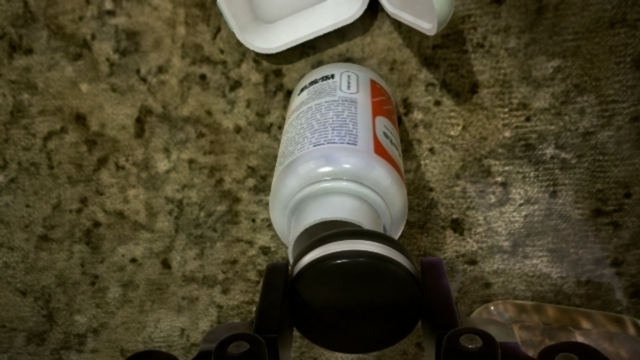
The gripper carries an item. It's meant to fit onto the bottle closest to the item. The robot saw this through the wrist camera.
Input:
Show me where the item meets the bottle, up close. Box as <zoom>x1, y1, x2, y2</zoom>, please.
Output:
<zoom>230, 120, 470, 360</zoom>
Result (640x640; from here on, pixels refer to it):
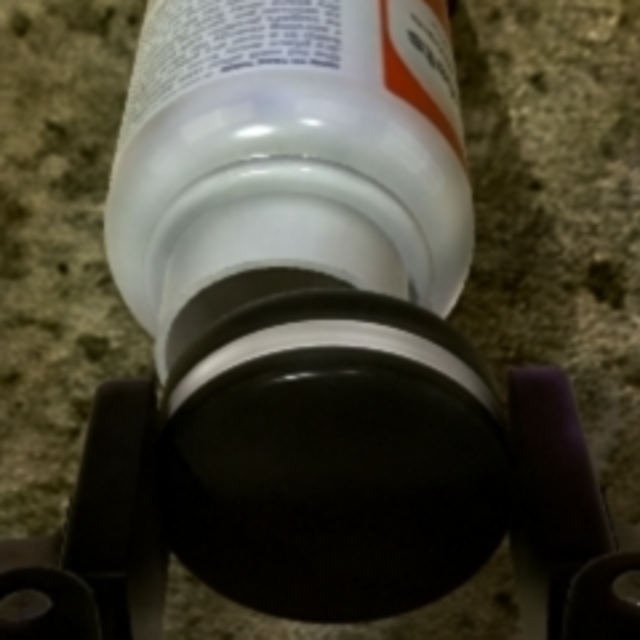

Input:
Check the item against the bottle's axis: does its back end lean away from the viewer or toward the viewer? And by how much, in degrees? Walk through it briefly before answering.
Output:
If it were straight, the item would be seen about 44° from end-on
It's seen about 44° from end-on
Its back end leans 44 - 44 = 0°
=> 0°

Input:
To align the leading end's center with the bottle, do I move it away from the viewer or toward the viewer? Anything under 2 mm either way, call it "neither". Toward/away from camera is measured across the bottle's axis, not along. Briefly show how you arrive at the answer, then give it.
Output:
Leading end at x=330, y=418, bottle at x=282, y=360
Gap along the axis ≈ 10.3 mm
Pushed straight on, it lands at x=330, y=360
Its miss has a component of 2.1 px toward the viewer
Scale that way ≈ 6.15 px/mm
Offset = 2.1 / 6.15 = 0.3 mm
=> neither
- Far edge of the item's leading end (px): x=326, y=537
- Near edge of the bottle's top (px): x=283, y=258
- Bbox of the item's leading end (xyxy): [160, 284, 502, 537]
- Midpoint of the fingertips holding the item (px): x=331, y=442
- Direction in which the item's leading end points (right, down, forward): [0.04, -0.56, 0.83]
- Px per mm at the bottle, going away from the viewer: 6.1
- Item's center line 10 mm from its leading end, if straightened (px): x=330, y=481
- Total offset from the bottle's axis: 5.9 mm
